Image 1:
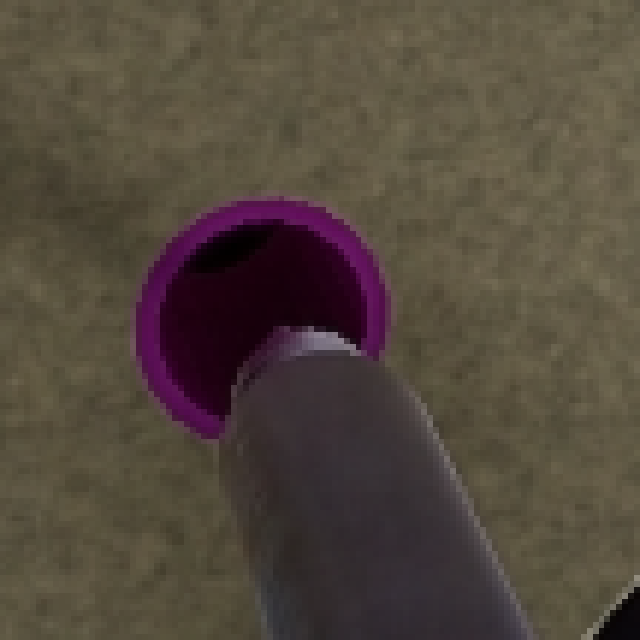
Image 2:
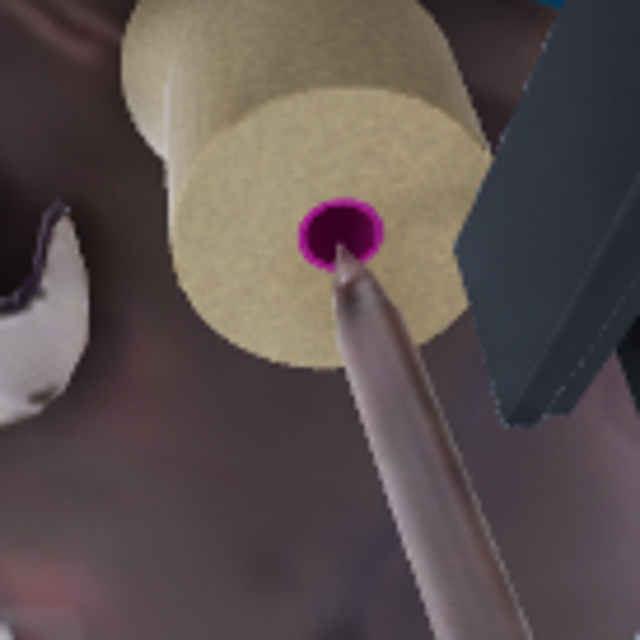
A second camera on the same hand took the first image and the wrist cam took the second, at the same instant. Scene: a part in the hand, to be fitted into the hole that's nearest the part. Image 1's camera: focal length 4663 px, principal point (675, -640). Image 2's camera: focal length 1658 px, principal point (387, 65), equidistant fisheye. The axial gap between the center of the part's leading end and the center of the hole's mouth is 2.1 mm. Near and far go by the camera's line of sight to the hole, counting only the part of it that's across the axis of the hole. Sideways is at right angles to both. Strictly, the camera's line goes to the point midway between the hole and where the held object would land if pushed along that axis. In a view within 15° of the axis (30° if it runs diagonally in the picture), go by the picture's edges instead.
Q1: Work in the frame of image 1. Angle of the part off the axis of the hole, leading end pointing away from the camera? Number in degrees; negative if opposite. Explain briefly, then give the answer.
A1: If it were straight, the part would be seen about 20° from end-on
It's seen about 16° from end-on
Its tail end leans 20 - 16 = 4° closer to the camera, so its leading end points farther from the camera
Final answer: 4
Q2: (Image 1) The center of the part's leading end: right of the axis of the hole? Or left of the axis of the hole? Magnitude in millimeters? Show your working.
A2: Leading end at (279, 336), hole at (262, 322)
Gap along the axis ≈ 2.1 mm
Pushed straight in, it lands at (273, 323)
Its miss has a component of 9.5 px right
Scale that way ≈ 20.36 px/mm
Offset = 9.5 / 20.36 = 0.5 mm
Final answer: 0.5 mm right
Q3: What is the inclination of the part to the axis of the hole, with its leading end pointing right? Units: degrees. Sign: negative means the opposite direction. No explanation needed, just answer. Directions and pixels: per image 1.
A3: 1
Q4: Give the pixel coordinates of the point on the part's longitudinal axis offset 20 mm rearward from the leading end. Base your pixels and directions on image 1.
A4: (325, 452)
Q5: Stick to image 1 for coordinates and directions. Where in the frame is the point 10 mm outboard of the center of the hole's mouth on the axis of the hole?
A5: (292, 389)
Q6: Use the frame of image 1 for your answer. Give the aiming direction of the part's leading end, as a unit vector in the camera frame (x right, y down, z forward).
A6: [-0.19, -0.06, 0.98]
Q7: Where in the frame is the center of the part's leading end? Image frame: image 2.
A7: (340, 245)
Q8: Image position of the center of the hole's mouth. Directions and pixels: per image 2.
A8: (340, 235)
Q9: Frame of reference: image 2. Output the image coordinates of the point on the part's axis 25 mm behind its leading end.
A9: (377, 349)
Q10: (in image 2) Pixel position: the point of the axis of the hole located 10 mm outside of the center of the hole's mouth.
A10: (349, 274)
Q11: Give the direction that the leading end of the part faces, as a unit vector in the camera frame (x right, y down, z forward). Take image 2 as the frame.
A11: [-0.22, -0.46, 0.86]
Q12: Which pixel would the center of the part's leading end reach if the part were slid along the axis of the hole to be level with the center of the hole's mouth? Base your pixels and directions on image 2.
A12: (338, 237)
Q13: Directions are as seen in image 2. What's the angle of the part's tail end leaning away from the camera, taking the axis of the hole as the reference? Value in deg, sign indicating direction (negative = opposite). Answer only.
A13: 1
